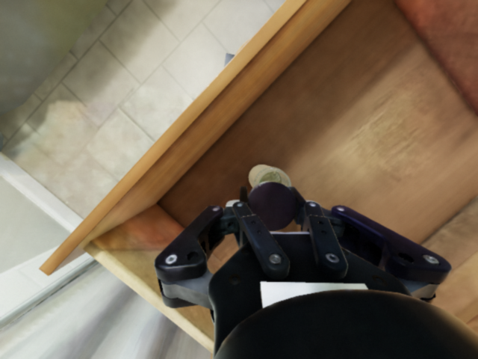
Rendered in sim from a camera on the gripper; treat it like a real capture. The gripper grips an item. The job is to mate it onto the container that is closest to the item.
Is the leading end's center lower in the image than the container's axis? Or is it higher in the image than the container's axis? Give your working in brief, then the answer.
Leading end at (269, 204), container at (273, 186)
Gap along the axis ≈ 24.4 mm
Pushed straight on, it lands at (264, 197)
Its miss has a component of 10.7 px toward the bottom of the picture
Scale that way ≈ 0.89 px/mm
Offset = 10.7 / 0.89 = 12.0 mm
Answer: Lower
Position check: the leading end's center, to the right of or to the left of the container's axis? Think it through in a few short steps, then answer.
Leading end at (269, 204), container at (273, 186)
Gap along the axis ≈ 24.4 mm
Pushed straight on, it lands at (264, 197)
Its miss has a component of 8.7 px to the left
Scale that way ≈ 0.91 px/mm
Offset = 8.7 / 0.91 = 9.6 mm
Answer: Left
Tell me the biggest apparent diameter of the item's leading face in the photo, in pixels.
47 px
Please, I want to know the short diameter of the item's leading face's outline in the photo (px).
46 px
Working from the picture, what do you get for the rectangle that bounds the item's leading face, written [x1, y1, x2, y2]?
[246, 180, 292, 226]
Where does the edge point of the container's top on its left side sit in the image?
(256, 187)
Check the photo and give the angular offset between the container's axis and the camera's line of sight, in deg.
17 deg
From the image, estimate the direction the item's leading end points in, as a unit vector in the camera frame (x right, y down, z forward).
[0.01, -0.05, 1.00]
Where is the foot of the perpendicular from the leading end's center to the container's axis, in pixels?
(279, 191)
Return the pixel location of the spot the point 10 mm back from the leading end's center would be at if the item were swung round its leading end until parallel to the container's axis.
(271, 207)
